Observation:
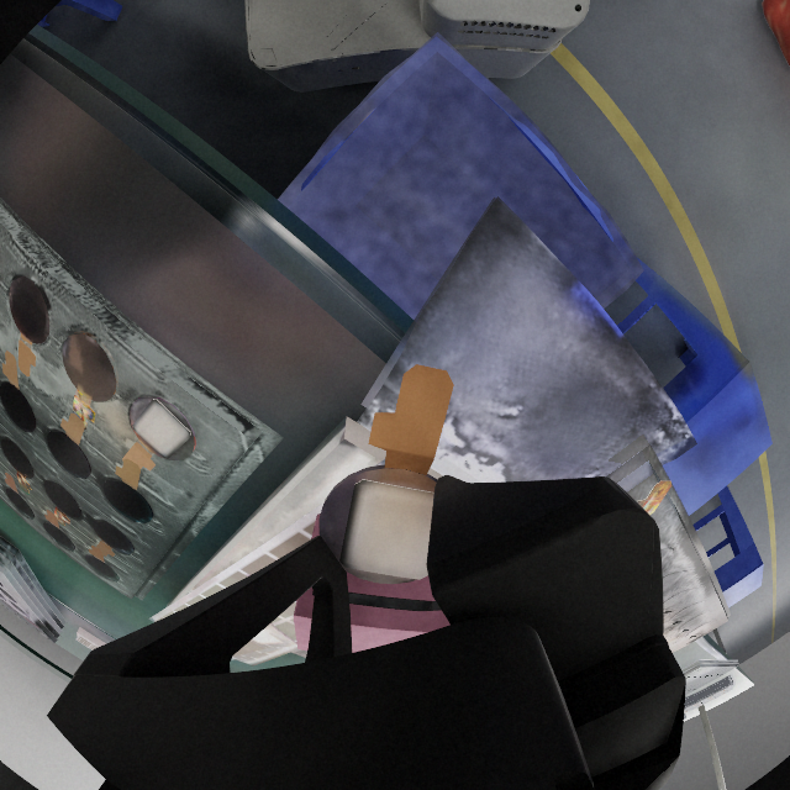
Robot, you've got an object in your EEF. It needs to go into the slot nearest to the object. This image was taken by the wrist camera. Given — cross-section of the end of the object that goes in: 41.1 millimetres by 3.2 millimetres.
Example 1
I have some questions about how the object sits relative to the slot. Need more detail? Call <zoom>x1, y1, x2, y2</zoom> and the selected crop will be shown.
<zoom>110, 320, 510, 720</zoom>
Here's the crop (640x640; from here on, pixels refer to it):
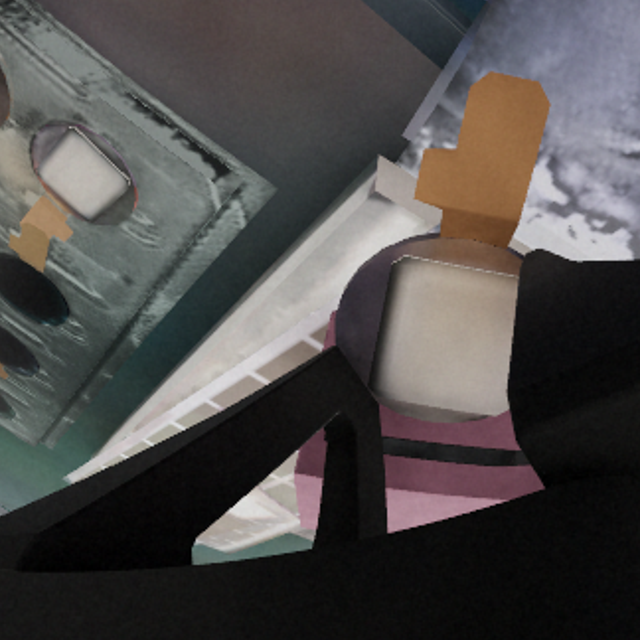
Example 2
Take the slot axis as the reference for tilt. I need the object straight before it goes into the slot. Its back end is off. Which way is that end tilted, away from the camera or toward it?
Away from the camera.
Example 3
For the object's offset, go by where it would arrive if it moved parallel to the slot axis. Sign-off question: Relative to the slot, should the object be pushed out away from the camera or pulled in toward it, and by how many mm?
Out away from the camera, 6.8 mm
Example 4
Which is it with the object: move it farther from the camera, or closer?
Move it farther from the camera, 6.8 mm.
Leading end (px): x=430, y=418
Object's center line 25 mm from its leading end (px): x=452, y=320
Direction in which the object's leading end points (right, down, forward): [-0.17, 0.94, 0.28]
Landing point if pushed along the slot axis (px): x=416, y=473
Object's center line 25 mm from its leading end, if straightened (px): x=448, y=344
